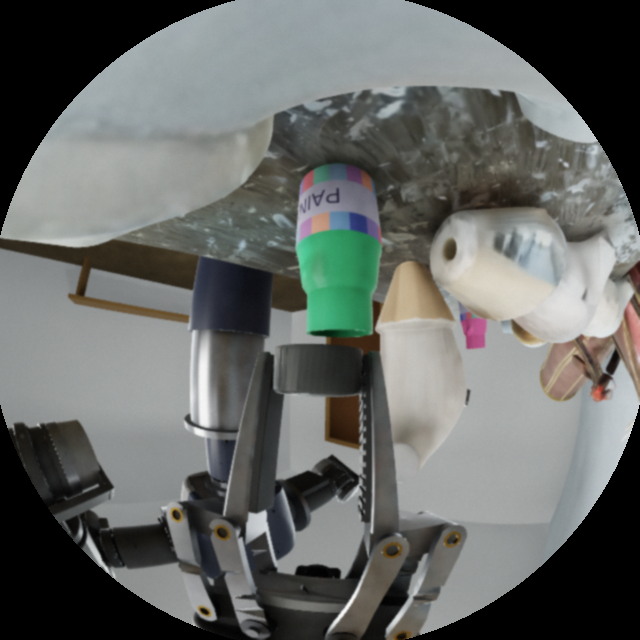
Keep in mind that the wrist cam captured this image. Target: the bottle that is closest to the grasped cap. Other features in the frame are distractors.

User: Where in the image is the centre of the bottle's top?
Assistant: (339,333)
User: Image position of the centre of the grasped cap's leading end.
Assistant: (318,350)
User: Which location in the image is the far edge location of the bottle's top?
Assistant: (338,337)
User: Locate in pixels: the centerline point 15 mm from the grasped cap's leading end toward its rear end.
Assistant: (317,387)
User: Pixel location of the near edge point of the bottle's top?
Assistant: (341,329)
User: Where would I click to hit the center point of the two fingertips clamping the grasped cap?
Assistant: (319,365)
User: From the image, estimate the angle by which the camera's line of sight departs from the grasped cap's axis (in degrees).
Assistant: 83°
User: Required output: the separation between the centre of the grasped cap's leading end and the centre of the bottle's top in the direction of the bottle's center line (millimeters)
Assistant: 7.2 mm
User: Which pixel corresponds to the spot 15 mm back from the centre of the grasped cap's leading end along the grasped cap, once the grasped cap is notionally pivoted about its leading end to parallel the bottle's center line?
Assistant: (318,387)
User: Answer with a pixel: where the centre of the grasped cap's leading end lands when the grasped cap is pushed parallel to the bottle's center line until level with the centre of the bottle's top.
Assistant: (318,332)
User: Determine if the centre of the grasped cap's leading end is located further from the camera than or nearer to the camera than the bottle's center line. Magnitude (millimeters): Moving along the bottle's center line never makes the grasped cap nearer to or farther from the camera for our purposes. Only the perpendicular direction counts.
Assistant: Unclear from this view: probably between 9.0 mm nearer and 6.0 mm further. I'd look again from closer, or from another side.
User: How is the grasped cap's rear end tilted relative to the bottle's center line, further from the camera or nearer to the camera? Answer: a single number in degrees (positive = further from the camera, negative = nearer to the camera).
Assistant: -4
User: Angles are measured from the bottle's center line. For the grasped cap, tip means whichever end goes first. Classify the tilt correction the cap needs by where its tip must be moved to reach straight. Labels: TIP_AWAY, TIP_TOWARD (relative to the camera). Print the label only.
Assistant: TIP_TOWARD
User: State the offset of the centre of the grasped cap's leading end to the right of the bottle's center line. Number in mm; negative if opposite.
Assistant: -8.7
